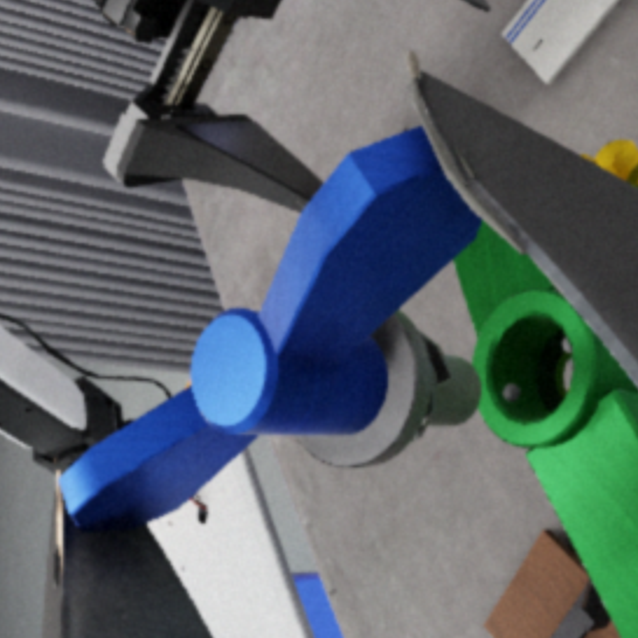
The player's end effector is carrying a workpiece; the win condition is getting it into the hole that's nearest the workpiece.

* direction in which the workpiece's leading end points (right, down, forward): [0.61, 0.11, 0.78]

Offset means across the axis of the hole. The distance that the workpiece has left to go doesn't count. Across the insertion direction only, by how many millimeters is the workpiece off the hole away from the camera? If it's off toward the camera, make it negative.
+1.5 mm

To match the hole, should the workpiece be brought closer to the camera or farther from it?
Closer
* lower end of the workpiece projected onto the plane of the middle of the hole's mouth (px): (517, 397)

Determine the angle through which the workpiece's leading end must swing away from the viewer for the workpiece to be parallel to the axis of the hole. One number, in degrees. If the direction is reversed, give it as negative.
-14
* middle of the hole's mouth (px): (527, 367)
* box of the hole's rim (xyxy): [487, 313, 571, 422]
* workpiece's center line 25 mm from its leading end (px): (367, 383)
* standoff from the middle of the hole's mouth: 1.70 cm
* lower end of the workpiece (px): (454, 391)
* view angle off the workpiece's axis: 30°
